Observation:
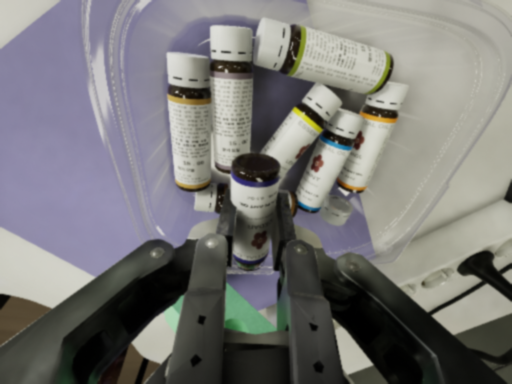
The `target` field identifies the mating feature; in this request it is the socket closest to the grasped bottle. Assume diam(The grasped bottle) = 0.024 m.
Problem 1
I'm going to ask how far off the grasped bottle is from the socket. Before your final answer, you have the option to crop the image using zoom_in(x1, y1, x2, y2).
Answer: zoom_in(130, 94, 420, 384)
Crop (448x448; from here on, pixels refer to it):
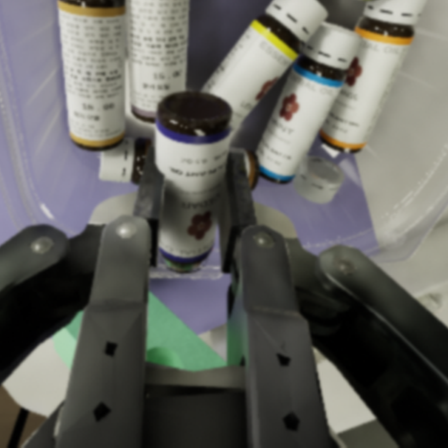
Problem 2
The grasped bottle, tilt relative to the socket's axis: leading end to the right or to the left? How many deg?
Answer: Right, 4°
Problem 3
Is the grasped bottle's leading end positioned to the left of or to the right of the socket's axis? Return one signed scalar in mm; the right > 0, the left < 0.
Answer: 2.0
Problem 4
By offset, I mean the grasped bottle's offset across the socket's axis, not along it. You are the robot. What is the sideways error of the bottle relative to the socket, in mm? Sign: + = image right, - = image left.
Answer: +2.0 mm
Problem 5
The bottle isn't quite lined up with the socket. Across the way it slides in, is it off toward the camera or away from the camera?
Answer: away
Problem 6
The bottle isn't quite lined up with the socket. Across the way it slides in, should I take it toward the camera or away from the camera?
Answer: toward
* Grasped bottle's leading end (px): [183, 255]
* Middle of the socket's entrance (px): [159, 372]
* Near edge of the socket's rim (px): [154, 400]
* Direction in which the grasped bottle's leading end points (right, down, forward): [-0.07, 0.83, 0.56]
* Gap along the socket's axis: 75.3 mm
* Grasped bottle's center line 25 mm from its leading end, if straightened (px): [191, 212]
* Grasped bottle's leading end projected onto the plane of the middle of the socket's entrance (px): [167, 347]
